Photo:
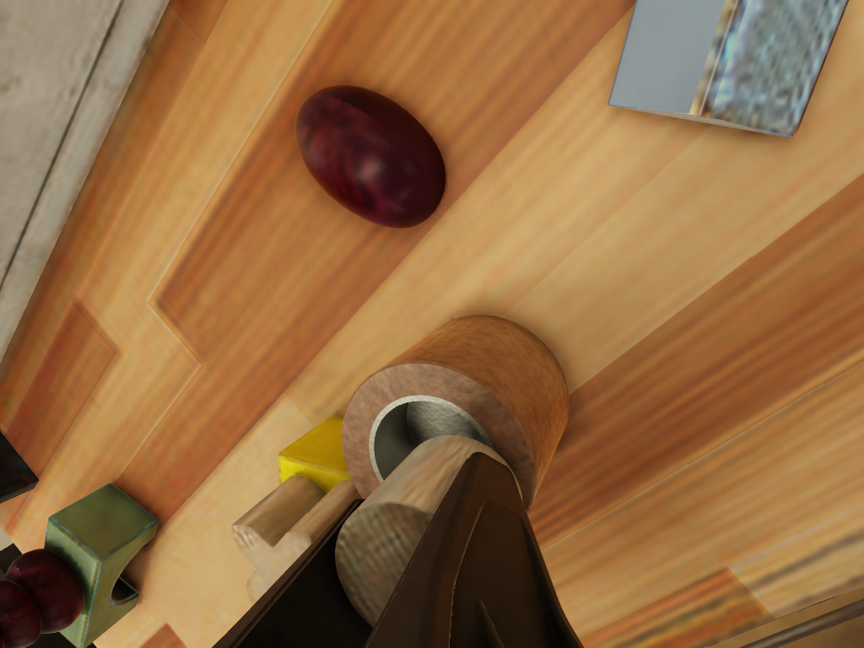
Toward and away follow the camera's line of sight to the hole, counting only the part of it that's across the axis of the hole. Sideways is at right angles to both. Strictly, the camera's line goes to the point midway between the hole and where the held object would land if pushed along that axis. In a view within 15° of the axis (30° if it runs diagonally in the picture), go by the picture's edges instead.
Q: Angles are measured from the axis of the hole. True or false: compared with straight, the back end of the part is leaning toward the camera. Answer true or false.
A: true

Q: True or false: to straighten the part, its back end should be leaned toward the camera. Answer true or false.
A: false

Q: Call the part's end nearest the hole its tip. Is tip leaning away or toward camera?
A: away

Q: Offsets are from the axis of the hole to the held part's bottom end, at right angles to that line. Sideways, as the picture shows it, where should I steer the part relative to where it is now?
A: Further left

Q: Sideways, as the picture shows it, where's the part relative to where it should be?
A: Too far right

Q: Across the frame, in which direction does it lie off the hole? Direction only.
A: right
